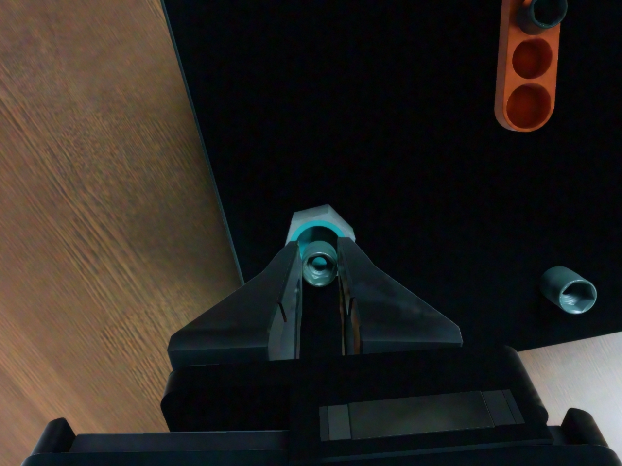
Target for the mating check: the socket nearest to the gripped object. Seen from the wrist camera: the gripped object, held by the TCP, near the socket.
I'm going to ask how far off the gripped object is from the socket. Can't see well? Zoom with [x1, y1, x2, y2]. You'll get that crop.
[270, 200, 390, 320]
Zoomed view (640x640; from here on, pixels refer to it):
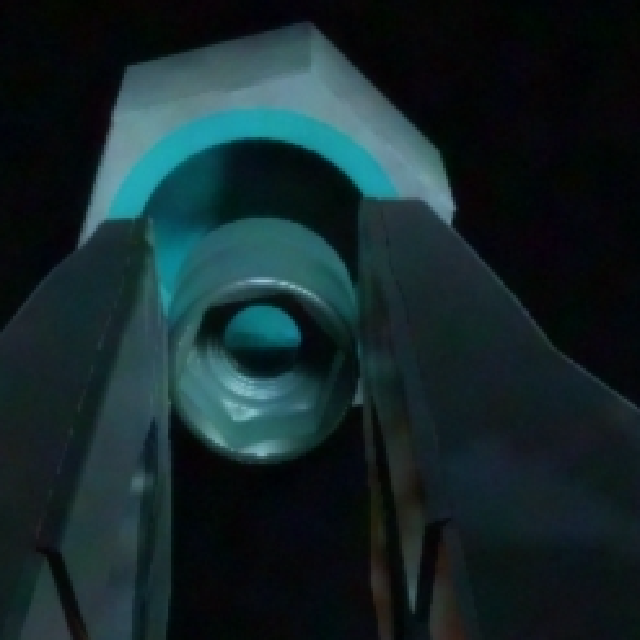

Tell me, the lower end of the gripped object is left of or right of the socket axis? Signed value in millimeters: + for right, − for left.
0

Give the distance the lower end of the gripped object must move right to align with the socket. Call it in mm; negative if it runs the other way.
0
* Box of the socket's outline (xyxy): [131, 137, 382, 378]
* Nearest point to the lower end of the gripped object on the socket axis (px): [256, 265]
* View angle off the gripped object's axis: 14°
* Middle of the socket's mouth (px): [257, 259]
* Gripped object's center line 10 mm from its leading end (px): [262, 339]

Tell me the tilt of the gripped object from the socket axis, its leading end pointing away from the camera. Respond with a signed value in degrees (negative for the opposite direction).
4
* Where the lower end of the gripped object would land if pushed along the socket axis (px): [262, 300]
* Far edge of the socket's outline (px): [254, 379]
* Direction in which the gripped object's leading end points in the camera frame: [0.02, -0.19, 0.98]
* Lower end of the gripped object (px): [262, 306]
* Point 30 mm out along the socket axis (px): [253, 392]
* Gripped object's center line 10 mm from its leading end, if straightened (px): [261, 348]
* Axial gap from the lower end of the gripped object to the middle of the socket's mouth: 1 mm
